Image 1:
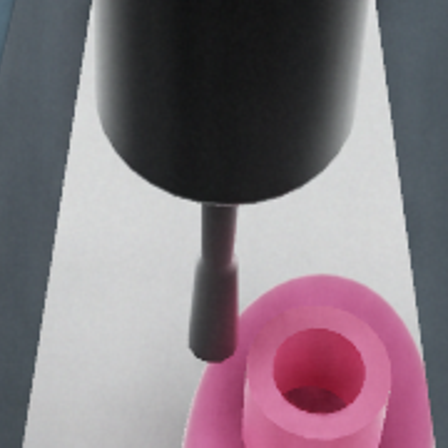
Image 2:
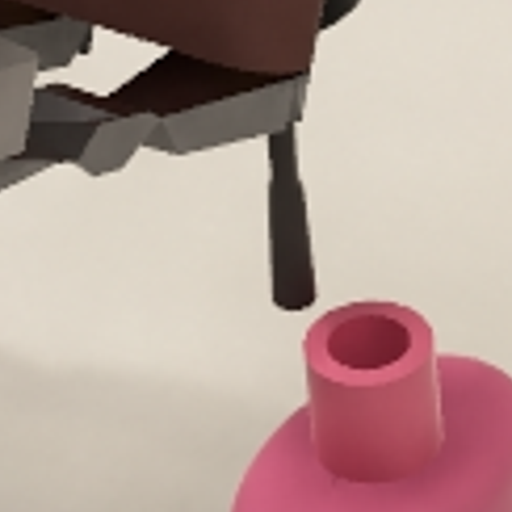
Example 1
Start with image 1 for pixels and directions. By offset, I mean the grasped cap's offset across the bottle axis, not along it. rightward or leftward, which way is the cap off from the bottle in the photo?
leftward

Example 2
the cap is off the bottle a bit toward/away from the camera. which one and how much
away, 1 mm
